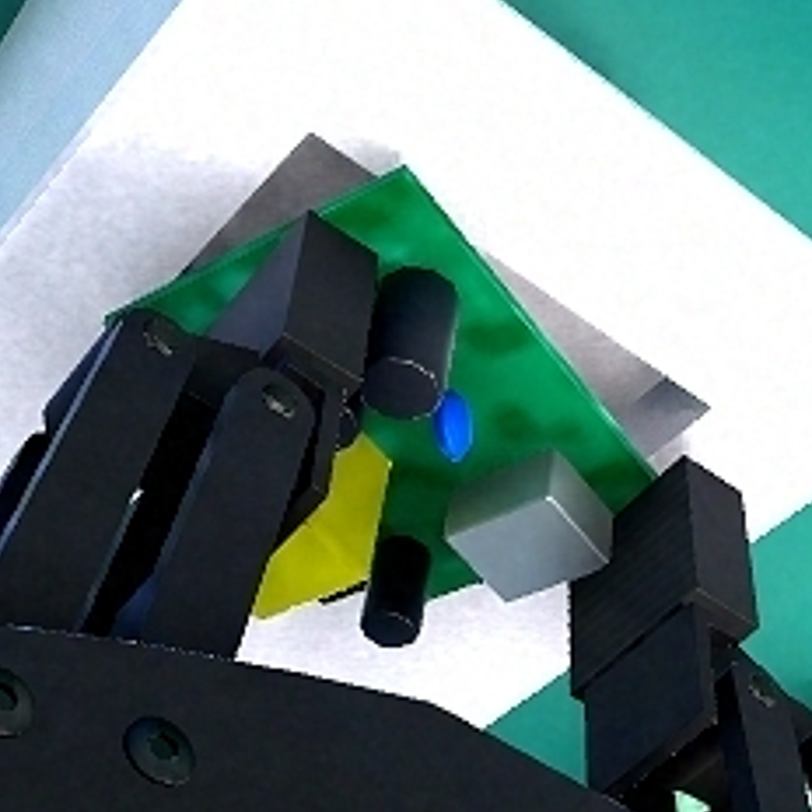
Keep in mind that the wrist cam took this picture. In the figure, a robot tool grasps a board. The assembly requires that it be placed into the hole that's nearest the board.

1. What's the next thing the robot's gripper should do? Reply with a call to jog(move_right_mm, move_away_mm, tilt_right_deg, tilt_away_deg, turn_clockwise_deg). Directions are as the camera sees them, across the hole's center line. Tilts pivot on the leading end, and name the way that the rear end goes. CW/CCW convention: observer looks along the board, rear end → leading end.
jog(0.1, 0.4, 1, 0, -17)
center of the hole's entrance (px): (405, 384)
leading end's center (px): (401, 410)
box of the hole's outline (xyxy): [99, 130, 713, 585]
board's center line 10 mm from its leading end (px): (386, 482)
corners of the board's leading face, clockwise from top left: (104, 314), (406, 161), (680, 500), (397, 605)
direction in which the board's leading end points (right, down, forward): [0.09, -0.71, 0.70]
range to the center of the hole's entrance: 18.2 cm
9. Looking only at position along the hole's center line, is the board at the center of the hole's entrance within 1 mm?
no
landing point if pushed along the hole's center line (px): (405, 381)
